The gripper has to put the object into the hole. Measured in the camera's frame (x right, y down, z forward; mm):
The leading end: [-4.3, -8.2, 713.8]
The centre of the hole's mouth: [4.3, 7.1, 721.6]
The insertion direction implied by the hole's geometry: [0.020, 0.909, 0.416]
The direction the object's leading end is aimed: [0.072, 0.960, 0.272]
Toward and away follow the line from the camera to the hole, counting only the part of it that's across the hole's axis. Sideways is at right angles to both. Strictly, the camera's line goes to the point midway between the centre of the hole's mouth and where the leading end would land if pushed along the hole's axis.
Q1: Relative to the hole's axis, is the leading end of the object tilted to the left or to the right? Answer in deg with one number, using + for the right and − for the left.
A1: 3

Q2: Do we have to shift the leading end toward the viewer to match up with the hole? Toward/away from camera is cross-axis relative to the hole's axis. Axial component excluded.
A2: no

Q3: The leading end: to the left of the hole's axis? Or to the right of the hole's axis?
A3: left

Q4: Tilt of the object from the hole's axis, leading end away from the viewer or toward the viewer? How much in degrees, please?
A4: toward, 9 degrees
